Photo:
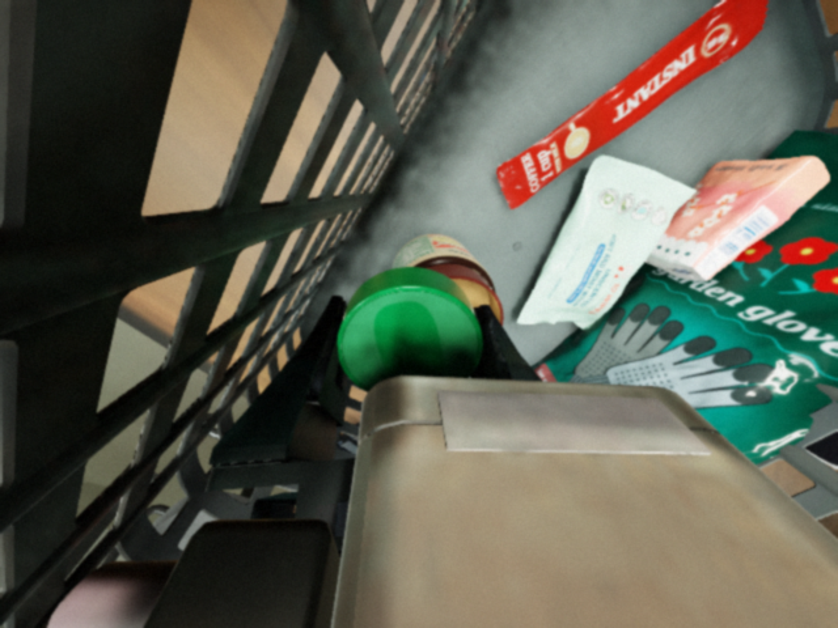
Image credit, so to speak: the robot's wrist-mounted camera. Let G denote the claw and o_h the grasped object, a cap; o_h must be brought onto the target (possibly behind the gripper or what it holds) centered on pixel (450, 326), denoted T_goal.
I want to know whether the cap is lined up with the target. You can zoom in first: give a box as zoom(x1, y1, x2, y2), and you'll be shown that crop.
zoom(230, 140, 580, 490)
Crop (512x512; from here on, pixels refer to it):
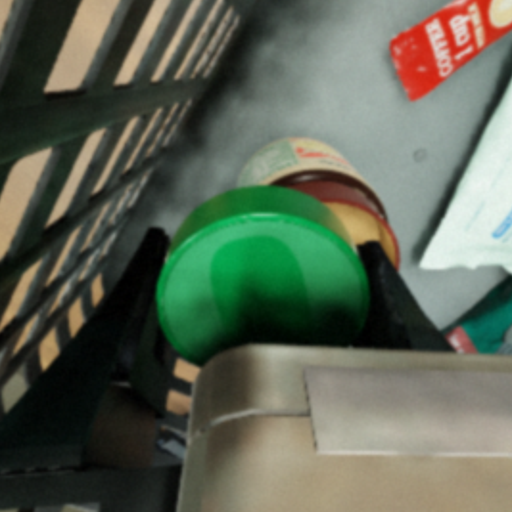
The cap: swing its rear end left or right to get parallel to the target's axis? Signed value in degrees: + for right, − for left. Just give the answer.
+2
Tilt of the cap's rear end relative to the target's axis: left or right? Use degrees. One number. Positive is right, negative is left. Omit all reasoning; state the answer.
-2
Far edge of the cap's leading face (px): (281, 342)
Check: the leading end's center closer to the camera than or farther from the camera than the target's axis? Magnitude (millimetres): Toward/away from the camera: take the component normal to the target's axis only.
Closer, 6.6 mm
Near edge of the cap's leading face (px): (239, 187)
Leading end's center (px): (263, 274)
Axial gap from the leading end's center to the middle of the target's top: 2.8 mm
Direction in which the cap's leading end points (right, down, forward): [-0.05, -0.50, 0.86]
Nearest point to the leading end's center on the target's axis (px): (323, 277)
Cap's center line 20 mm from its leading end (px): (264, 309)
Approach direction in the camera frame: [-0.08, -0.49, 0.87]
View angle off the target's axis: 34 degrees
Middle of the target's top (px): (321, 272)
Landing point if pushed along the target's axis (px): (262, 270)
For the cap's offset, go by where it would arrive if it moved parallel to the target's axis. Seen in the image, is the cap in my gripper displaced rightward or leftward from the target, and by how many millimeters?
Leftward, 20.9 mm
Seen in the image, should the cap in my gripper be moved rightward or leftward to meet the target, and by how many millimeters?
Rightward, 20.9 mm
